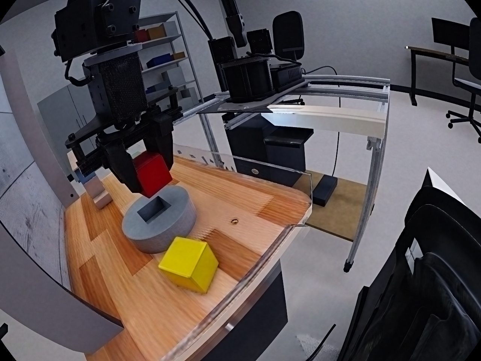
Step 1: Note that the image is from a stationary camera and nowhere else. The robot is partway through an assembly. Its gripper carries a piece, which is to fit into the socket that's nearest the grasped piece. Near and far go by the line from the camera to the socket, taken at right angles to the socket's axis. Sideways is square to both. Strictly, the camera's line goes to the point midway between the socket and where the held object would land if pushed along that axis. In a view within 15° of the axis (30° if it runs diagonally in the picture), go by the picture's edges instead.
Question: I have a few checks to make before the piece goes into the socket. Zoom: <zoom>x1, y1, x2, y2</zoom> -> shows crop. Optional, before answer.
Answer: <zoom>120, 140, 230, 250</zoom>
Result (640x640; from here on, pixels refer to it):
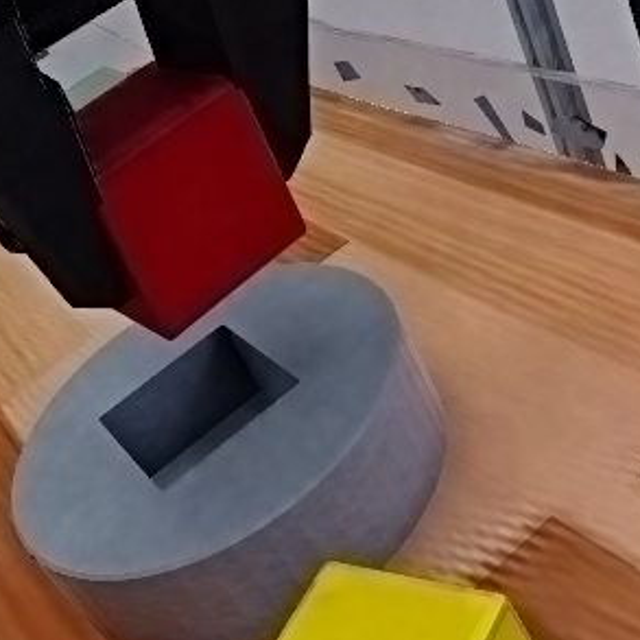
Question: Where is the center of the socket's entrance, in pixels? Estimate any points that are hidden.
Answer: (193, 401)
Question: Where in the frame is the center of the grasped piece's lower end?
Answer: (198, 268)
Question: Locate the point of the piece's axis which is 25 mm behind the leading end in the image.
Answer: (128, 135)
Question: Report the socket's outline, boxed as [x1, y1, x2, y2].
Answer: [97, 323, 301, 492]
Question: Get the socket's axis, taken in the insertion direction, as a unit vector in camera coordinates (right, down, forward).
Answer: [0.23, 0.80, 0.56]
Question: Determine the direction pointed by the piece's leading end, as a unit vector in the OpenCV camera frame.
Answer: [0.23, 0.80, 0.55]
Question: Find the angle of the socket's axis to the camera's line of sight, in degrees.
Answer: 59°
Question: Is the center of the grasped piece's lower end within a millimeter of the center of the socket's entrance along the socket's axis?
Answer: no
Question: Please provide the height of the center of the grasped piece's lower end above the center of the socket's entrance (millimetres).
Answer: 27.0 mm
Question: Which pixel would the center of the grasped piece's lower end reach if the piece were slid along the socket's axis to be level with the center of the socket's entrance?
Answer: (269, 392)
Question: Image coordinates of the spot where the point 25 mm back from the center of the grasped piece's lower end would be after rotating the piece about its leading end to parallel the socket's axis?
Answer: (127, 136)
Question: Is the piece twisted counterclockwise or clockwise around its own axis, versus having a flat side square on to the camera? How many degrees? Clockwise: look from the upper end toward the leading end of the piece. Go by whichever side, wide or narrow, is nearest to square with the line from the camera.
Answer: counterclockwise, 18°
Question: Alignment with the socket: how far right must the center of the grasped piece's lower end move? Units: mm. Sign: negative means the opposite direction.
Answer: -12.3
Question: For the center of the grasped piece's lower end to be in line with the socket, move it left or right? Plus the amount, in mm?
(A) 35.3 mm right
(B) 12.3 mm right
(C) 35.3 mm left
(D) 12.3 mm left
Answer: D
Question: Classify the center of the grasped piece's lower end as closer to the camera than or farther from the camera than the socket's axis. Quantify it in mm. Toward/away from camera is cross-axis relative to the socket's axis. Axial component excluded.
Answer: closer, 11.0 mm
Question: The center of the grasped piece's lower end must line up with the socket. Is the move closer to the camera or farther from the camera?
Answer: farther
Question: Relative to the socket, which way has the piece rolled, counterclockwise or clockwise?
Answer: counterclockwise
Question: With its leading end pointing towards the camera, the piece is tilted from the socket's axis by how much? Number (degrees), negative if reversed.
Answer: 1
